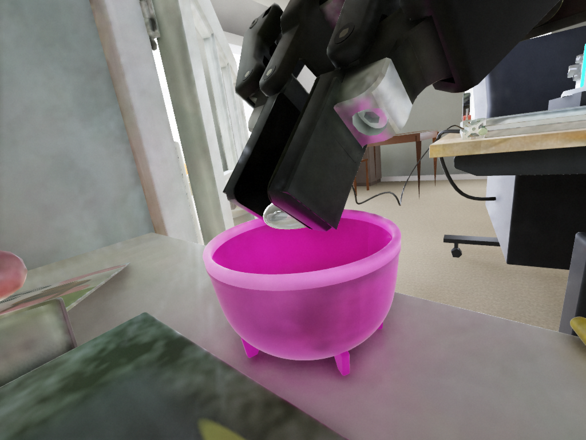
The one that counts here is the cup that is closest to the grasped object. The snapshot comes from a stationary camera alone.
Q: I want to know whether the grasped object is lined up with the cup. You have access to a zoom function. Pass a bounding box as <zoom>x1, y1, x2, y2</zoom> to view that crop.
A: <zoom>90, 120, 400, 430</zoom>
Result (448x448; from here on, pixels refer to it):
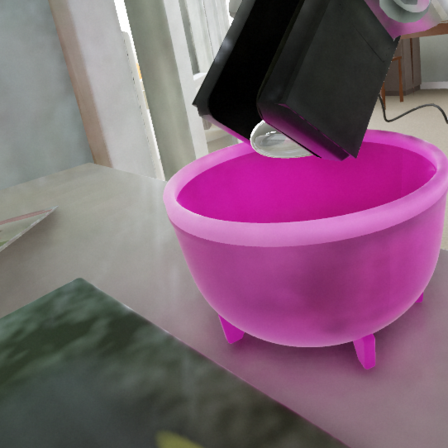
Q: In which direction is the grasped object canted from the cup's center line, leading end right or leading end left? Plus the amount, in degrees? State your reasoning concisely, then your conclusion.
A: Leading end at (297, 149)
10 mm back along its center line: (293, 102)
If it were straight, that would be at (291, 103)
The difference has a component of 1.3 px right
At about 4.83 px/mm, that's 1.3 / 4.83 = 0.3 mm
Its tail end leans asin(0.3 / 10) = 2° that way, so its leading end points left
So: 2° left
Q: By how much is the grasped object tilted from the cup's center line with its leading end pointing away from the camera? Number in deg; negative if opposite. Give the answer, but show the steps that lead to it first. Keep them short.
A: If it were straight, the grasped object would be seen about 74° from end-on
It's seen about 77° from end-on
Its tail end leans 77 - 74 = 3° farther from the camera, so its leading end points closer to the camera
So: -3
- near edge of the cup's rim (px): (311, 220)
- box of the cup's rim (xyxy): [174, 130, 438, 222]
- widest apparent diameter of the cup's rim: 266 px
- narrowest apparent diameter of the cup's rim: 85 px
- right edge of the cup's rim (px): (429, 146)
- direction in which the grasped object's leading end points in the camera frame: [0.11, 0.97, 0.22]
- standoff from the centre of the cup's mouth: 3.3 mm
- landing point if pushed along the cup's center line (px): (299, 163)
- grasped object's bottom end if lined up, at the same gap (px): (301, 148)
